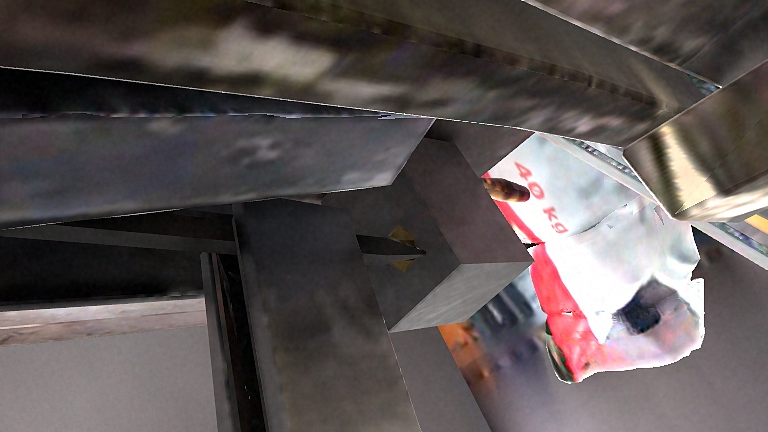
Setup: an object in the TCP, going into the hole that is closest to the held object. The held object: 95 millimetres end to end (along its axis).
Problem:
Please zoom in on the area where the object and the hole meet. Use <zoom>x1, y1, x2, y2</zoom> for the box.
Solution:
<zoom>320, 180, 500, 360</zoom>
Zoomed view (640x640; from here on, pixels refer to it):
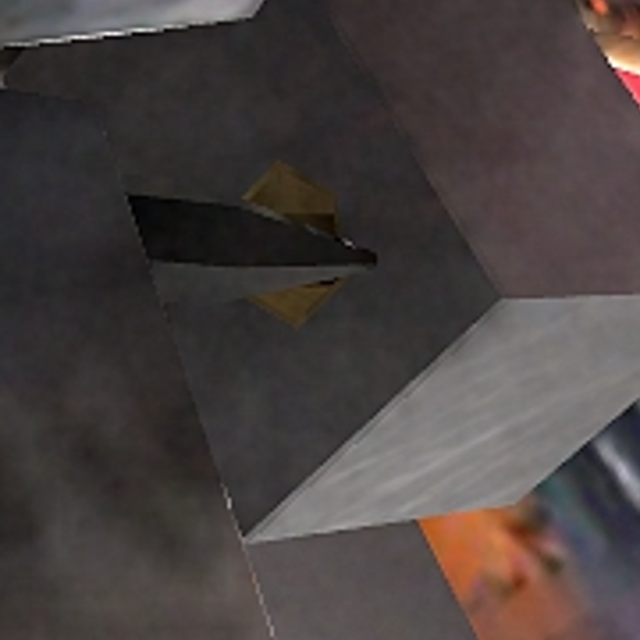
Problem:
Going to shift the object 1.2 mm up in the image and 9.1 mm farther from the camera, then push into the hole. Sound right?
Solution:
Not yet. Tilt the object's tail end 5 degrees down in the image and 11 degrees closer to the camera, pivoting on its leading end. Then make that move, and slide it straight in.
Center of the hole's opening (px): (287, 244)
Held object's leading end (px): (375, 261)
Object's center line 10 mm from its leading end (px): (254, 249)
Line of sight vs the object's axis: 50 degrees
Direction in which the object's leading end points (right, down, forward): [0.80, 0.11, 0.59]
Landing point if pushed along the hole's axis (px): (389, 260)
